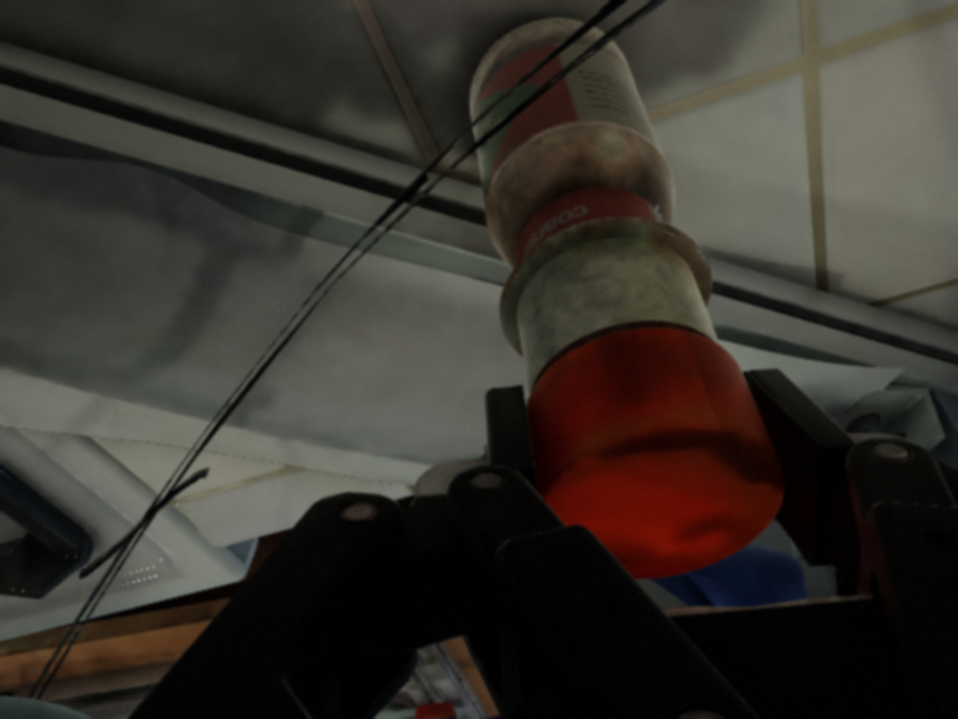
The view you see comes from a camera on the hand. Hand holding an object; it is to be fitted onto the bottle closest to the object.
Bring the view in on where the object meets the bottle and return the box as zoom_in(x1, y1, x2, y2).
zoom_in(410, 200, 800, 590)
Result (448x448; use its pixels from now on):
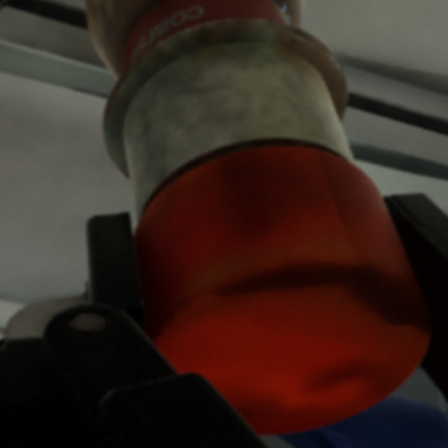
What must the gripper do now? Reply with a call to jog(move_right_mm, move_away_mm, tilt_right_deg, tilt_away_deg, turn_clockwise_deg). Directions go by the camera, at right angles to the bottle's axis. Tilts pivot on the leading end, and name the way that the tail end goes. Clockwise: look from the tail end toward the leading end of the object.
jog(0.0, -3.5, 0, 4, 0)
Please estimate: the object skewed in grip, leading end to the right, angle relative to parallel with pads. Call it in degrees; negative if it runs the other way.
-1
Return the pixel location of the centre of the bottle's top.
x=251, y=218
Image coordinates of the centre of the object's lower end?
x=257, y=240
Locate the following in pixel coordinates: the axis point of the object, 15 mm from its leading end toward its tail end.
x=276, y=310
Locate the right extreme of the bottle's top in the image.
x=365, y=189
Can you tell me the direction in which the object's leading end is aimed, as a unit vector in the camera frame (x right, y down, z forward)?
[-0.06, -0.68, 0.73]
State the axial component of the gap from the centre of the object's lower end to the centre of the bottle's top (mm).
2.2
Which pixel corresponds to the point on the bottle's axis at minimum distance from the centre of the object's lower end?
x=254, y=228
